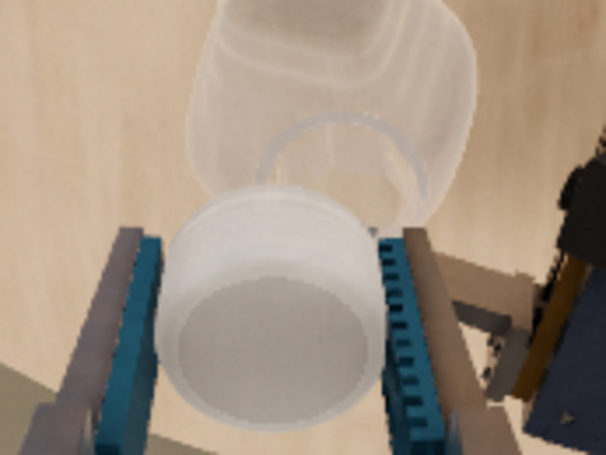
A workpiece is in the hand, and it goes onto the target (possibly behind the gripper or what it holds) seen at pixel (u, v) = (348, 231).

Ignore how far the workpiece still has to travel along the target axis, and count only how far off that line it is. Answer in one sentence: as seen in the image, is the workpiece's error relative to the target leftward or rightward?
Its error is leftward.
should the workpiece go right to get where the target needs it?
yes
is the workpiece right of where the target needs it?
no
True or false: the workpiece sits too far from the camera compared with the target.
False
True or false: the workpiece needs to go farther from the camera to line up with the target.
True
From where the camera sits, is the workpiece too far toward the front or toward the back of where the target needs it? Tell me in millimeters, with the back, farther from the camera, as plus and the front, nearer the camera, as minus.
-5.4 mm
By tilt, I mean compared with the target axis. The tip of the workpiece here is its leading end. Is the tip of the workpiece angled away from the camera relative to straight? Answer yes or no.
no
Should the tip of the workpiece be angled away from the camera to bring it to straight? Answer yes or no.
yes
